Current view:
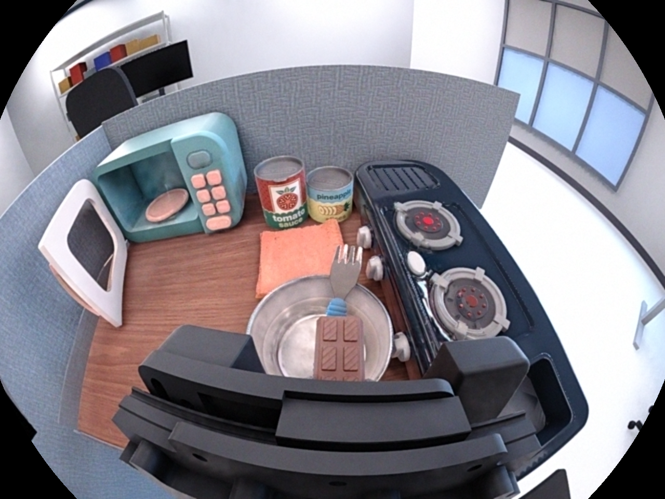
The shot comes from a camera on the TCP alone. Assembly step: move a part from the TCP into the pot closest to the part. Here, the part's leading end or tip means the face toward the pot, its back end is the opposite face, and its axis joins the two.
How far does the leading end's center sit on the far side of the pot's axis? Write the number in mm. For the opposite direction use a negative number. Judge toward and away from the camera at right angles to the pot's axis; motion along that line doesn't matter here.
-30
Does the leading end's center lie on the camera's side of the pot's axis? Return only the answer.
Yes
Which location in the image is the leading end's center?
[339, 363]
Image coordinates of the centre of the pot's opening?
[318, 333]
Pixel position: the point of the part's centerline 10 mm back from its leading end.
[339, 359]
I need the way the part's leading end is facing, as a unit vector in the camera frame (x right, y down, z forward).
[-0.01, 0.67, 0.74]
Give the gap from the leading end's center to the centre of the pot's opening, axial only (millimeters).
13
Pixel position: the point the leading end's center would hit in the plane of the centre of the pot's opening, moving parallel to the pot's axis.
[339, 368]
